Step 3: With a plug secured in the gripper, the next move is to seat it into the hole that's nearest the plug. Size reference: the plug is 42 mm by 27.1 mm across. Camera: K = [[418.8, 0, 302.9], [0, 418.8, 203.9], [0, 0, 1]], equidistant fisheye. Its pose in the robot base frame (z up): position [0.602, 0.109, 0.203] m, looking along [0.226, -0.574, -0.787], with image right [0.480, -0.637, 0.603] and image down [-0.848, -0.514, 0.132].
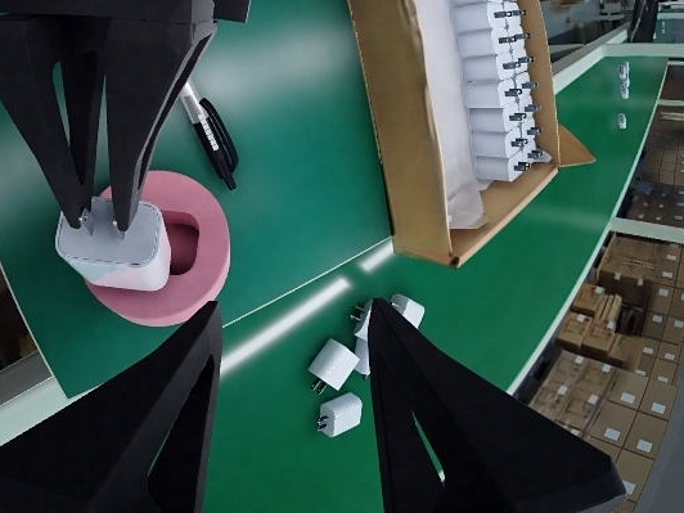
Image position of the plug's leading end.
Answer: (127, 260)
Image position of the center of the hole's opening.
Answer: (150, 239)
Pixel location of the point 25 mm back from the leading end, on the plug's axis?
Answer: (116, 244)
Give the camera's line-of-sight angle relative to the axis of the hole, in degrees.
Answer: 23
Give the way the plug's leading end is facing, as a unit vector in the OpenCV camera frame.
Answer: [-0.21, 0.39, 0.89]
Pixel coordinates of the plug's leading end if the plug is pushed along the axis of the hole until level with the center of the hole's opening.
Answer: (128, 262)
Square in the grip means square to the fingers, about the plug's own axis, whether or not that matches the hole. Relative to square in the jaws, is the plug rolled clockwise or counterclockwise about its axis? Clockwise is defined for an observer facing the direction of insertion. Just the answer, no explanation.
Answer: Counterclockwise
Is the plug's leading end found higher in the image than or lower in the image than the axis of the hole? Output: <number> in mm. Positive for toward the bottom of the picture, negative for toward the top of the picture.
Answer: 12.5
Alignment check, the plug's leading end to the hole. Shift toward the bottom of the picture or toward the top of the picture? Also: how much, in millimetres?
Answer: 12.5 mm up
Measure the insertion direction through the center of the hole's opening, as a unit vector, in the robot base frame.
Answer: [-0.22, -0.64, -0.74]
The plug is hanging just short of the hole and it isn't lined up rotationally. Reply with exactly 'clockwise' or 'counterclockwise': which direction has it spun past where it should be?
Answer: counterclockwise
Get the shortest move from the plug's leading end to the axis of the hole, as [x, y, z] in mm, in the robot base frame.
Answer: [14.9, -4.1, -1.0]
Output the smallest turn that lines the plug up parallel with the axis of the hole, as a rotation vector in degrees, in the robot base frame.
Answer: [-4, 0, 1]
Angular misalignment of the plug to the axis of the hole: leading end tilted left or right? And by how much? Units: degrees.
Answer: 4° left
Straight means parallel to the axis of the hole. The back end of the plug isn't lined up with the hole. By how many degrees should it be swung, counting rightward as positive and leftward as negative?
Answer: -4°
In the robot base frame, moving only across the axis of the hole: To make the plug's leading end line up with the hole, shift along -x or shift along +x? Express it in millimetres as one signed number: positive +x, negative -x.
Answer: 14.9
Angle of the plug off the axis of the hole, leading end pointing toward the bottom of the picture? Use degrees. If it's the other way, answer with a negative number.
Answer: -2
